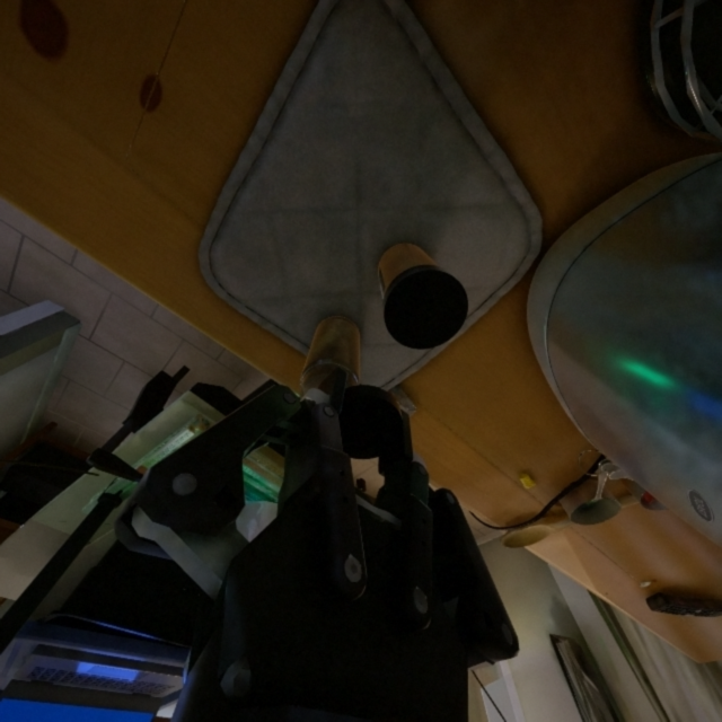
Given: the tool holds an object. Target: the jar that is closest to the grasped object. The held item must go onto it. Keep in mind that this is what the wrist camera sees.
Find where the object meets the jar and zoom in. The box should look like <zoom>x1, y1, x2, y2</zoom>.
<zoom>240, 320, 450, 530</zoom>
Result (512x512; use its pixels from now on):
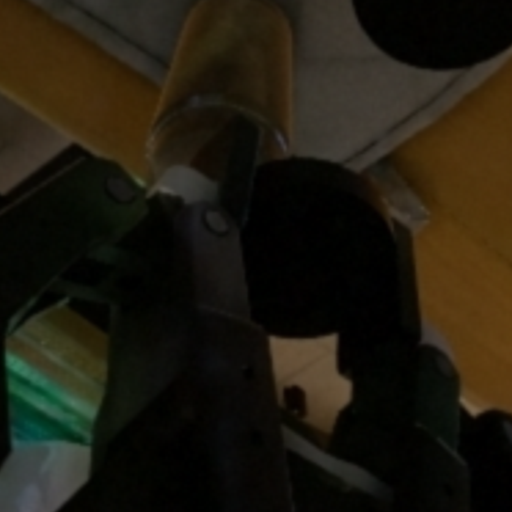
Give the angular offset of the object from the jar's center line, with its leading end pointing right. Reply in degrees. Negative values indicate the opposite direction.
-1
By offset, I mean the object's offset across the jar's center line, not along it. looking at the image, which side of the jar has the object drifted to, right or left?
right
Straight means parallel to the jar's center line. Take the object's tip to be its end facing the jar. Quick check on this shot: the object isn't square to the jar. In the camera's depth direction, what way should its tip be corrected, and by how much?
Toward the camera, 7°
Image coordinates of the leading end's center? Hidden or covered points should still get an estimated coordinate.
[299, 237]
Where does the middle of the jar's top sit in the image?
[214, 187]
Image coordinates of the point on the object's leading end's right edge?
[391, 242]
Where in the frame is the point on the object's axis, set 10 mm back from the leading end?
[300, 264]
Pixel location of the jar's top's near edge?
[215, 129]
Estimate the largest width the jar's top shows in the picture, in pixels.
138 px
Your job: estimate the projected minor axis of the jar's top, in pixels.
107 px
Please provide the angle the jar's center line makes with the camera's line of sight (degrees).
39°
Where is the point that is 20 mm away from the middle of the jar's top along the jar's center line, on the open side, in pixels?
[205, 242]
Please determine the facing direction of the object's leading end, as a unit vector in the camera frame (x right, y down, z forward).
[-0.02, -0.42, 0.91]
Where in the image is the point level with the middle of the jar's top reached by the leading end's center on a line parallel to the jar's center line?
[299, 188]
